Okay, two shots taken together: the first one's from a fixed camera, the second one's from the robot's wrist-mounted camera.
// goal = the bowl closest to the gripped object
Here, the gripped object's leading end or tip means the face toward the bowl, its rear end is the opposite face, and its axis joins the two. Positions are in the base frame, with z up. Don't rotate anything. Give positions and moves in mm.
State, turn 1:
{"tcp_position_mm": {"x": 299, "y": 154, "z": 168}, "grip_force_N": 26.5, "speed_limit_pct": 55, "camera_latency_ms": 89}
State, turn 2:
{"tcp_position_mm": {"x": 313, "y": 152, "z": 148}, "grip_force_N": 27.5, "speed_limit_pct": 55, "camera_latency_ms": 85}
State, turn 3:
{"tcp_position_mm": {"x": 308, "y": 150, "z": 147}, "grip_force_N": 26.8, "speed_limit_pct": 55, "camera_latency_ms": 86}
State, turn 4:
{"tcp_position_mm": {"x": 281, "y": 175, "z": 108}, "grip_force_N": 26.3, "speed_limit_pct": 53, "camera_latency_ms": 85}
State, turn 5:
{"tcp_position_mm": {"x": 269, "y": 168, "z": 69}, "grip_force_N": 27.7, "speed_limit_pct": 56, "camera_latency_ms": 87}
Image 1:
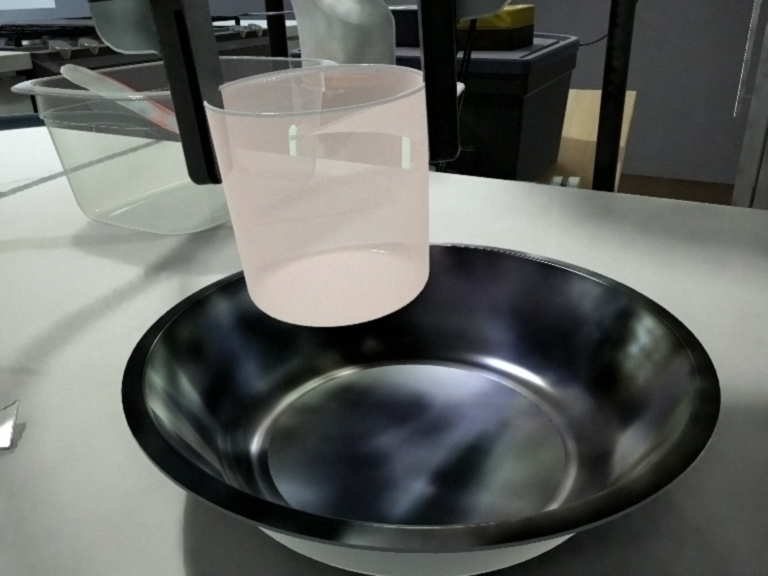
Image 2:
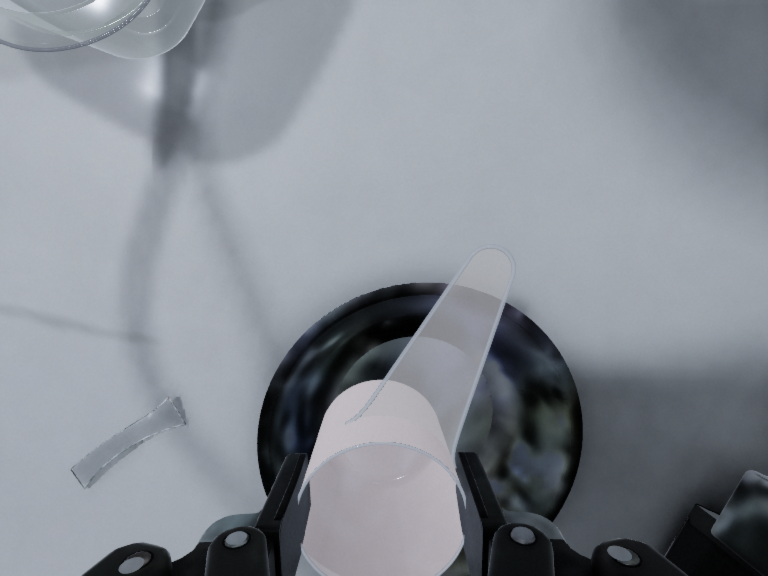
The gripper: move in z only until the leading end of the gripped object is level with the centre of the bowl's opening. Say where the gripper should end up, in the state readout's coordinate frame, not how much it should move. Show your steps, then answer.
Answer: Now at {"x": 269, "y": 168, "z": 69}
Move by {"x": 0, "y": 0, "z": -9}
x: 269 + 0 = 269
y: 168 + 0 = 168
z: 69 - 9 = 60
Answer: {"x": 269, "y": 168, "z": 60}
